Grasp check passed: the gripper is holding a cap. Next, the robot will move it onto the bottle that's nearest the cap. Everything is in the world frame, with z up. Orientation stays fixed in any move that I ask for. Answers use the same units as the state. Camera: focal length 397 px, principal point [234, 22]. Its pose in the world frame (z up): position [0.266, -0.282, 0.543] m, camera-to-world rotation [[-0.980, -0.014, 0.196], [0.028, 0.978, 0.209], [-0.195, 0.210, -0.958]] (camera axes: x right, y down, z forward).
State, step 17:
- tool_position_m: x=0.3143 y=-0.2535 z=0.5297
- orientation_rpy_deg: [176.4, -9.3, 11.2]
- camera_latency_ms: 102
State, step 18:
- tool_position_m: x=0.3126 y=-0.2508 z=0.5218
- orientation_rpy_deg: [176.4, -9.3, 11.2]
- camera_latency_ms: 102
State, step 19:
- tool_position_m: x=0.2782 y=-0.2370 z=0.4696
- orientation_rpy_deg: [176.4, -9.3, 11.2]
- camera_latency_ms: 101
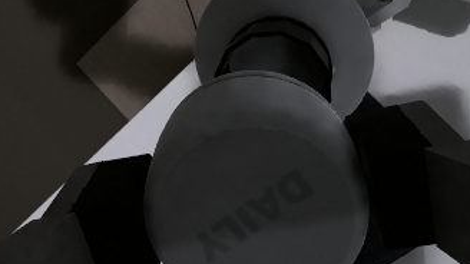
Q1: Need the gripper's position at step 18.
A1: x=0.3126 y=-0.2508 z=0.5218
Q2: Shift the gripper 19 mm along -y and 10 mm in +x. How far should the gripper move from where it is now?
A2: x=0.0100 y=-0.0190 z=0.0000
